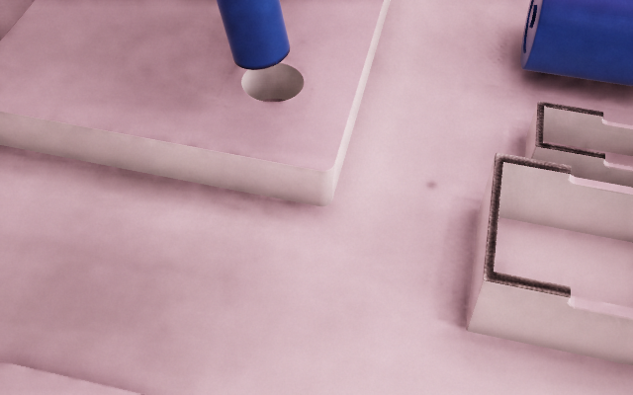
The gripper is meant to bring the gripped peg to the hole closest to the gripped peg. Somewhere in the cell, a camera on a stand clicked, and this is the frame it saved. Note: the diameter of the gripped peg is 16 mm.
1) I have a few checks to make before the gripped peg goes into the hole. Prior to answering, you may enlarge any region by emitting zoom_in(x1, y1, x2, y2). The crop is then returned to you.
zoom_in(160, 0, 330, 170)
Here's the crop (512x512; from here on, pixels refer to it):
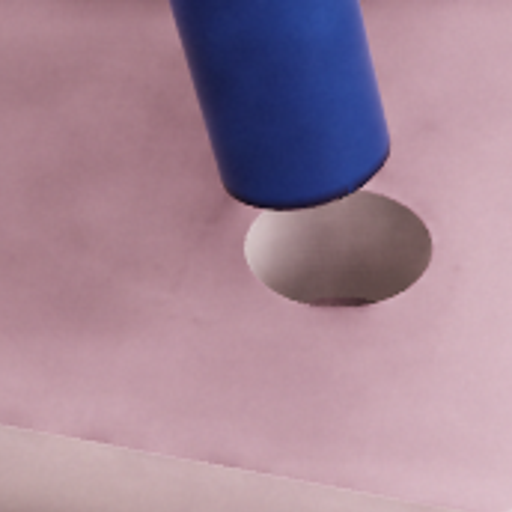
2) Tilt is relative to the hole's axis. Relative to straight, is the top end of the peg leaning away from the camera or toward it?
It leans 4 degrees away from the camera.
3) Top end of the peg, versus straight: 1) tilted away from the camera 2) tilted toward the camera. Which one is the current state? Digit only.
1
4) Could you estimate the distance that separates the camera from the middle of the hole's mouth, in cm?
21.5 cm
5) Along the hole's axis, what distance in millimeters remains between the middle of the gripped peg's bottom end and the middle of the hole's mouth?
7.7 mm
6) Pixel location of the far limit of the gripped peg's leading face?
(306, 113)
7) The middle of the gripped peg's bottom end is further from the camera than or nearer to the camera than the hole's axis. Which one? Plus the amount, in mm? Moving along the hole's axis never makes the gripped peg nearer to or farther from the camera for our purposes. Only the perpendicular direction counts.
2.5 mm further
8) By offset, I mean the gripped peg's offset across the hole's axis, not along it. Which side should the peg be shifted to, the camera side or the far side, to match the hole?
The camera side, 2.5 mm.
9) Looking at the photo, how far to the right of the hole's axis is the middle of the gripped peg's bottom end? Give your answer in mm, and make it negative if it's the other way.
-2.8
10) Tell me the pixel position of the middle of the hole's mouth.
(338, 245)
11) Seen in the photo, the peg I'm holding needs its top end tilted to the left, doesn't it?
No
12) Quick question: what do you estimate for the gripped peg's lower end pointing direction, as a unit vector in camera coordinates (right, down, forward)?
[0.16, 0.70, 0.70]
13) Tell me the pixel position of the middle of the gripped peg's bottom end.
(306, 162)
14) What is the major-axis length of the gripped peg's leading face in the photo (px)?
174
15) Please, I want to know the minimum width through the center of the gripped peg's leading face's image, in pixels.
96
